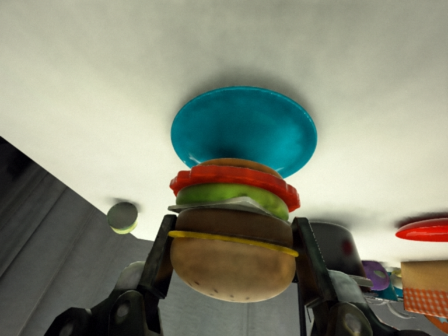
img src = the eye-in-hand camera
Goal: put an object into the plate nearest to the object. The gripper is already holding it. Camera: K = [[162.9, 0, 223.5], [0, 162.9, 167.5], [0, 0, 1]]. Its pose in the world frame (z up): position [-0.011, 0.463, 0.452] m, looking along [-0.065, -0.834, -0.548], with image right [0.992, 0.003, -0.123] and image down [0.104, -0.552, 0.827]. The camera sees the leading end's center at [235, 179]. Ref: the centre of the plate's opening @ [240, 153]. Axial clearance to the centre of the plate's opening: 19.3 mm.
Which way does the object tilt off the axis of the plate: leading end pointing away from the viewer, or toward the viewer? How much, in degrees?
5.6° toward
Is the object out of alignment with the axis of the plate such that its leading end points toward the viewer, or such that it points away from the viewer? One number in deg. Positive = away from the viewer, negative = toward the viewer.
-5.6
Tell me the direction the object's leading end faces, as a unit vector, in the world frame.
[0.00, 0.10, -1.00]
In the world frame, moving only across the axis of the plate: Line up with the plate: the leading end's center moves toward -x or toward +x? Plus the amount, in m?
0.002 m +x
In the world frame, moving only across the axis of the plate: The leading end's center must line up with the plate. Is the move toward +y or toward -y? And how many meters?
0.006 m +y
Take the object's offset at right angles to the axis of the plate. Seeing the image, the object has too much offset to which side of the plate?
The left
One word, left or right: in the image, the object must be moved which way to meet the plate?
right
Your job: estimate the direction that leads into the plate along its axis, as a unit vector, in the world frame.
[0.00, 0.00, -1.00]
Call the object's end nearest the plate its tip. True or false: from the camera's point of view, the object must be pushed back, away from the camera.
False
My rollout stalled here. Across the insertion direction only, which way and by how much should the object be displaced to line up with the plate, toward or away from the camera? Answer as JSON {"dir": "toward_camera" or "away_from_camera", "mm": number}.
{"dir": "toward_camera", "mm": 6}
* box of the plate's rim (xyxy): [175, 92, 313, 184]
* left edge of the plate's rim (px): [177, 147]
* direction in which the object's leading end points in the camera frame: [0.12, -0.88, 0.46]
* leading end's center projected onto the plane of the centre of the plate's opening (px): [237, 157]
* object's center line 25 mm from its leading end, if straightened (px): [232, 214]
